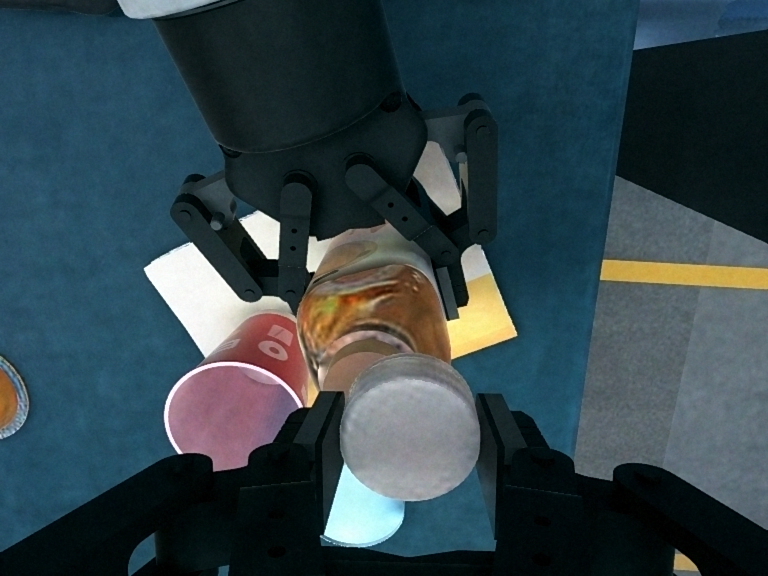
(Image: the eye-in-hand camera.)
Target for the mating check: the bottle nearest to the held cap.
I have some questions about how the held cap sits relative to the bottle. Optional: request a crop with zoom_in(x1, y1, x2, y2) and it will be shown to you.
zoom_in(280, 240, 550, 510)
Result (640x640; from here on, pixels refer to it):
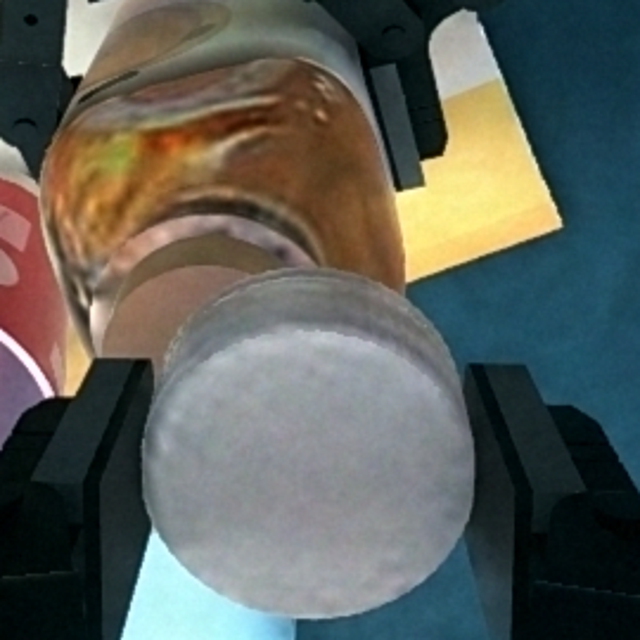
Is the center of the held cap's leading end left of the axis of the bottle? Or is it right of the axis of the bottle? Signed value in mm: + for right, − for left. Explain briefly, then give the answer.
Leading end at (307, 406), bottle at (208, 363)
Gap along the axis ≈ 24.5 mm
Pushed straight on, it lands at (308, 309)
Its miss has a component of 95.6 px right
Scale that way ≈ 6.84 px/mm
Offset = 95.6 / 6.84 = 14.0 mm
Answer: +14.0
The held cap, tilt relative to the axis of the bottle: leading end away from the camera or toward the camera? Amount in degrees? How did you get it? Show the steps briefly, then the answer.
Leading end at (307, 406)
10 mm back along its center line: (307, 449)
If it were straight, that would be at (307, 454)
The difference has a component of 5.0 px toward the camera
At about 7.04 px/mm, that's 5.0 / 7.04 = 0.7 mm
Its back end leans asin(0.7 / 10) = 4° that way, so its leading end points away from the camera
Answer: Away, 4°
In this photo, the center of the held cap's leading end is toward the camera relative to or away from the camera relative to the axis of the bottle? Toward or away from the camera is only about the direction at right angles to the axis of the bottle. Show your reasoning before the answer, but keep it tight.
Leading end at (307, 406), bottle at (208, 363)
Gap along the axis ≈ 24.5 mm
Pushed straight on, it lands at (308, 309)
Its miss has a component of 62.5 px toward the camera
Scale that way ≈ 5.95 px/mm
Offset = 62.5 / 5.95 = 10.5 mm
Answer: Toward
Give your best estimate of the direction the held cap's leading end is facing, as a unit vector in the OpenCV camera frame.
[0.05, -0.29, 0.96]
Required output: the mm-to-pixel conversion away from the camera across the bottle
5.8
